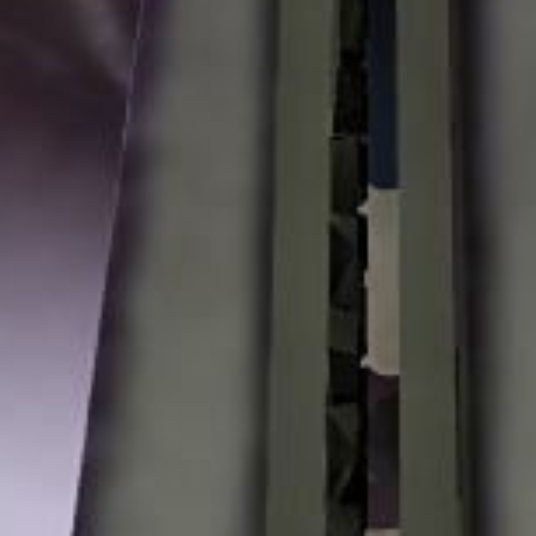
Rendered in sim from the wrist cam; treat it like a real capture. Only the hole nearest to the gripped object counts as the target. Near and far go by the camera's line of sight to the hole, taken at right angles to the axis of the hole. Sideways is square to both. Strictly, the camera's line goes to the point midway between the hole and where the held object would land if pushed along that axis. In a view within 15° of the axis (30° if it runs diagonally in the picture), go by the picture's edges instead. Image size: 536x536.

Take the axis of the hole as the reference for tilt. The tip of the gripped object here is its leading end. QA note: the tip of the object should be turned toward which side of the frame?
Right
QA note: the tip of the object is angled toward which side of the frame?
Left
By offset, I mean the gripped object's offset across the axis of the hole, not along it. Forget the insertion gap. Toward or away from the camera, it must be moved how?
Toward the camera
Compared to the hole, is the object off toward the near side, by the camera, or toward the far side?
Toward the far side, 3.3 mm.
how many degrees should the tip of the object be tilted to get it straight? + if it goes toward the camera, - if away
+10°
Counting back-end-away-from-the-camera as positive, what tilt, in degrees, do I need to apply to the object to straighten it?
10 degrees
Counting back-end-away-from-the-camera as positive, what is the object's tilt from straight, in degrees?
-10 degrees
